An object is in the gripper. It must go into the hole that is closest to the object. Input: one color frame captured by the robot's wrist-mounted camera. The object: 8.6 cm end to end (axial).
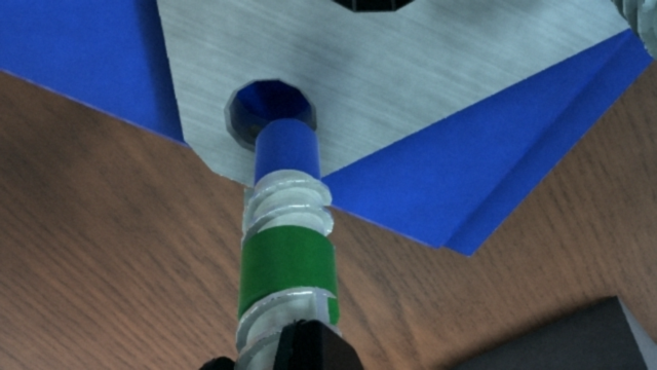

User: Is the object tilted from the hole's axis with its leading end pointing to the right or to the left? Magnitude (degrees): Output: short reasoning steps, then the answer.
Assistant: Leading end at [287, 137]
50 mm back along its center line: [288, 298]
If it were straight, that would be at [273, 283]
The difference has a component of 16.6 px to the right
At about 5.03 px/mm, that's 16.6 / 5.03 = 3.3 mm
Its tail end leans asin(3.3 / 50) = 4° that way, so its leading end points to the left
Final answer: 4 deg left

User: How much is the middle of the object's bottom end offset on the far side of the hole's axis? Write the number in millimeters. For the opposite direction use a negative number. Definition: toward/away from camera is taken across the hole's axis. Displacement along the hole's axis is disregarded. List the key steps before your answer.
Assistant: Leading end at [287, 137], hole at [270, 118]
Gap along the axis ≈ 2.8 mm
Pushed straight in, it lands at [287, 131]
Its miss has a component of 10.1 px further from the camera
Scale that way ≈ 3.26 px/mm
Offset = 10.1 / 3.26 = 3.1 mm
Final answer: 3.1

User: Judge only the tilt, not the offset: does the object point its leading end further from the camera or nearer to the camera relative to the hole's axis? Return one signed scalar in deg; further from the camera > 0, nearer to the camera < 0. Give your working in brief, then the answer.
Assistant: If it were straight, the object would be seen about 35° from end-on
It's seen about 40° from end-on
Its tail end leans 40 - 35 = 5° further from the camera, so its leading end points nearer to the camera
Final answer: -5
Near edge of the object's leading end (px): [290, 115]
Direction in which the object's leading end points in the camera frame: [-0.05, -0.70, 0.72]
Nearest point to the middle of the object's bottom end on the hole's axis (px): [269, 125]
